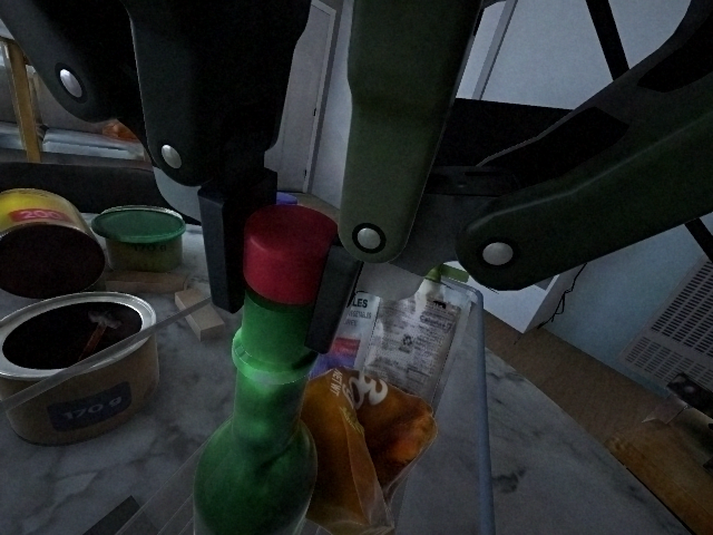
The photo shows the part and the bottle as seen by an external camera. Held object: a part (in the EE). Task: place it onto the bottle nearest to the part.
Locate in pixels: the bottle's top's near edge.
(282, 313)
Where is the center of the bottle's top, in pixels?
(286, 290)
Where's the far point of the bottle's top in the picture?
(289, 272)
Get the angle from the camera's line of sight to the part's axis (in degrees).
48
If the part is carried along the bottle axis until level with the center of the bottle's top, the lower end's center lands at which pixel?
(287, 290)
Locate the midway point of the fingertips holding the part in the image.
(285, 306)
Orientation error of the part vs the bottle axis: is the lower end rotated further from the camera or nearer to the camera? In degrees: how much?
14° further
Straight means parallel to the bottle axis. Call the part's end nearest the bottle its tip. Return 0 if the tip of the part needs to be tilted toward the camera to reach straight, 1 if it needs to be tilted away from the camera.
0
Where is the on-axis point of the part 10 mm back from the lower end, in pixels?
(296, 241)
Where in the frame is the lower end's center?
(290, 271)
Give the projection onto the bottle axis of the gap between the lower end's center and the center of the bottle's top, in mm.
6.2
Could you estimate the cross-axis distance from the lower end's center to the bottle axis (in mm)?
0.5
